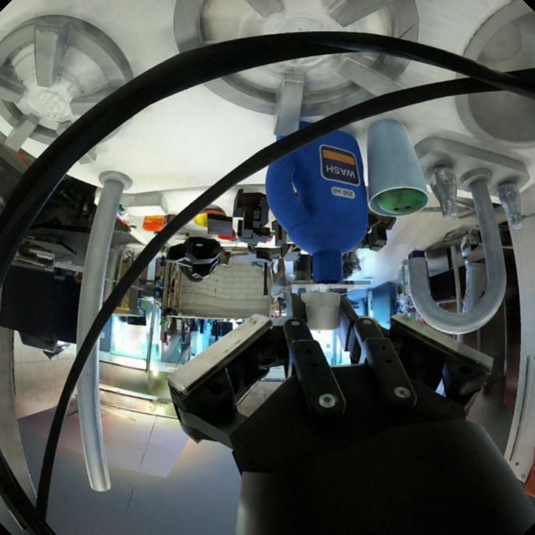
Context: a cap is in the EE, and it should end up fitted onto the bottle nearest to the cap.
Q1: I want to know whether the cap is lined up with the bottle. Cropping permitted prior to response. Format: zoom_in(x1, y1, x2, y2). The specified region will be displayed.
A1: zoom_in(270, 250, 370, 350)
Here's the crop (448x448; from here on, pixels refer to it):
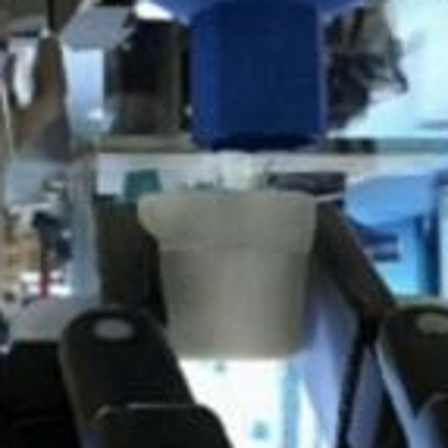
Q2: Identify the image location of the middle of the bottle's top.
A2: [260, 143]
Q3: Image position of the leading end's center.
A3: [226, 197]
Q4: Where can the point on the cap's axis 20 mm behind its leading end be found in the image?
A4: [224, 338]
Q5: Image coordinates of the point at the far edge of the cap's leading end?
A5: [227, 206]
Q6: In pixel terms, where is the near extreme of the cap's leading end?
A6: [224, 188]
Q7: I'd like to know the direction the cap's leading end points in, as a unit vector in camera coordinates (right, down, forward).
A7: [0.03, -0.98, 0.20]
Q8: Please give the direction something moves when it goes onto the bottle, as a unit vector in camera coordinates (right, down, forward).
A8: [0.03, -0.98, 0.22]
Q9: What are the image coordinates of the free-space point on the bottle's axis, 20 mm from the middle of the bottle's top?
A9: [261, 282]
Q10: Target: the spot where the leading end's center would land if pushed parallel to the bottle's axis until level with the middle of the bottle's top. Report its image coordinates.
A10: [226, 142]
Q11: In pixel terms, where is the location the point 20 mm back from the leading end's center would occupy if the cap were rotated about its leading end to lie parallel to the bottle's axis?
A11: [226, 338]
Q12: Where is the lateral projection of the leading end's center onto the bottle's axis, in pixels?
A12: [261, 197]
